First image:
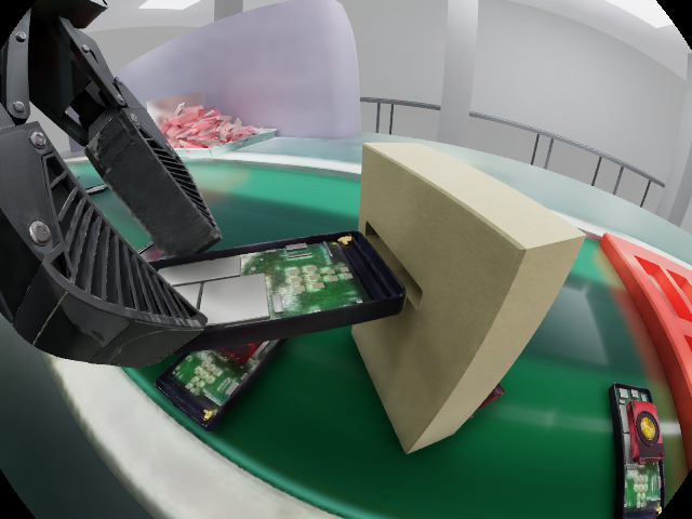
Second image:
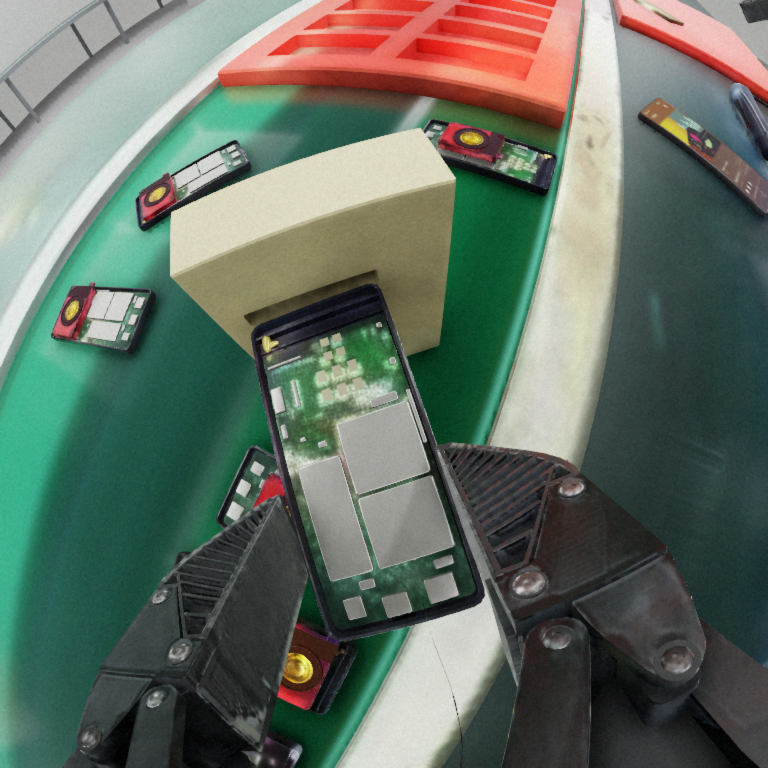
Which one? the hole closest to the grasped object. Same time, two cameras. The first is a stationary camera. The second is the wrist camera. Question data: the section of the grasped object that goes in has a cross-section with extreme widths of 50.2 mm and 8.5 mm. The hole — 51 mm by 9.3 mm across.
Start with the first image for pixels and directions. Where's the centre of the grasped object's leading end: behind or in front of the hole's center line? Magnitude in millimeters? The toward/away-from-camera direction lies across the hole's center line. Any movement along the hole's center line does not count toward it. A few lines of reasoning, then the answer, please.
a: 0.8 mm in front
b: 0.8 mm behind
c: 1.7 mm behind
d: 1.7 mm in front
The first image: leading end at (380, 264), hole at (388, 259)
The second image: leading end at (314, 308), hole at (311, 298)
Let g be the gap along the axis, d the offset away from the first image's camera, and s the offset downward in the first image
s ≈ 1.7 mm
In the first image it looks 3.6 mm out along the axis: 0.91 g + 0.41 d = 3.6
In the second image it looks 0.0 mm across the axis (right is positive): -0.71 d + 0.7 s = 0.0
Solving: g = 3.2 mm, d = 1.7 mm
So: c
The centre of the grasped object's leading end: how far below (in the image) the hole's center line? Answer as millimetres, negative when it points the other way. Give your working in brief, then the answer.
Leading end at (380, 264), hole at (388, 259)
Gap along the axis ≈ 3.3 mm
Pushed straight in, it lands at (387, 263)
Its miss has a component of 4.2 px toward the bottom of the picture
Scale that way ≈ 2.54 px/mm
Offset = 4.2 / 2.54 = 1.7 mm
So: 1.7
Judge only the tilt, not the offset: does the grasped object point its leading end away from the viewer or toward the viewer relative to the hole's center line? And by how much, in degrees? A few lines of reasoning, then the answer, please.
If it were straight, the grasped object would be seen about 68° from end-on
It's seen about 68° from end-on
Its back end leans 68 - 68 = 0°
So: 0°
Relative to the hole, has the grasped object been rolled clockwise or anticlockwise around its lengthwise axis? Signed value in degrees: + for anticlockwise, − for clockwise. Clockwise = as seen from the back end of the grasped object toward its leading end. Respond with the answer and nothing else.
3
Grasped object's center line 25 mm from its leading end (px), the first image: (317, 275)
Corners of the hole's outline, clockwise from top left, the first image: (366, 219), (423, 291), (417, 311), (364, 237)
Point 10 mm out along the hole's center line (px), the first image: (364, 263)
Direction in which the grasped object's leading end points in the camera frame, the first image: [0.95, -0.15, 0.26]
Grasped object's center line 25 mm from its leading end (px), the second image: (331, 369)
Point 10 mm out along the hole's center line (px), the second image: (317, 320)
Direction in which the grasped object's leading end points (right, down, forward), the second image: [-0.30, -0.90, 0.31]
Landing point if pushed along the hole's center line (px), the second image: (312, 301)
